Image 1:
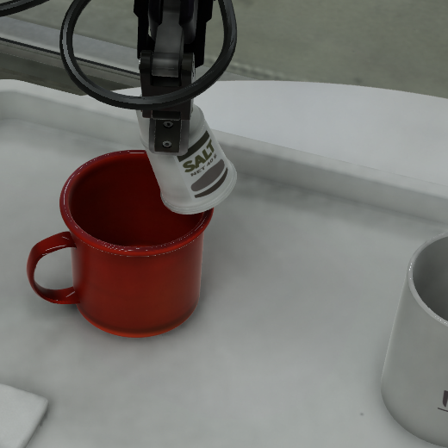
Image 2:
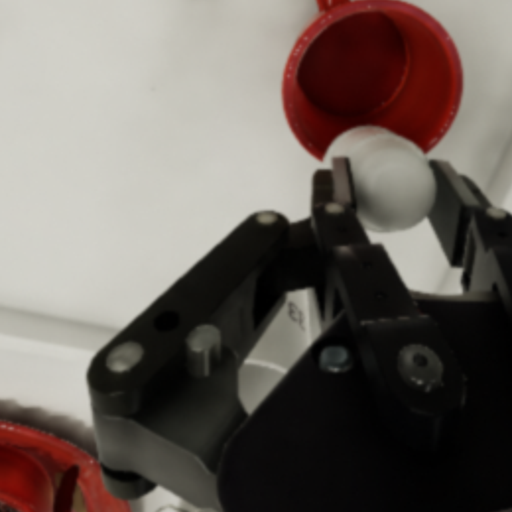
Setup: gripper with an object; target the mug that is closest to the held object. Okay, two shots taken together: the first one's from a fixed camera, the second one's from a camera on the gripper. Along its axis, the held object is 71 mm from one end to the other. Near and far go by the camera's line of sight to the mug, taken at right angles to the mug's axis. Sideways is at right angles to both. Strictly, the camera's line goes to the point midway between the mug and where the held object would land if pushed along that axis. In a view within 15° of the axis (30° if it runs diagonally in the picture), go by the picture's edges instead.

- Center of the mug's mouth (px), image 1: (137, 198)
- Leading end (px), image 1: (199, 185)
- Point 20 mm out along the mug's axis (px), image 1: (137, 172)
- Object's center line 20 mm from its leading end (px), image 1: (187, 161)
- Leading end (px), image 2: (368, 172)
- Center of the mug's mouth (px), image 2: (375, 92)
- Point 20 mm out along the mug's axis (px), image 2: (383, 104)
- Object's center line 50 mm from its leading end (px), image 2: (387, 183)
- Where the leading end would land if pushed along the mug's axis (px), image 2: (362, 159)
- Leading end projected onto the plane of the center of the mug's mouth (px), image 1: (198, 205)
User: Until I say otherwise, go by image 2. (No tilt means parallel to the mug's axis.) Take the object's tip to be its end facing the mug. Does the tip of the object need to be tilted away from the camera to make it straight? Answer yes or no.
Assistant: no
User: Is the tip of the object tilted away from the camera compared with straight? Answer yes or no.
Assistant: yes
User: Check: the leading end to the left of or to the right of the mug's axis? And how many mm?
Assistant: Left, 21.6 mm
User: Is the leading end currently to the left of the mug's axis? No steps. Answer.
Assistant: Yes
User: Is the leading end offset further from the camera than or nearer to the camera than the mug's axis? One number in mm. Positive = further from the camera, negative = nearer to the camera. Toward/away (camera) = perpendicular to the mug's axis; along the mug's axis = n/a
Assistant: 29.2
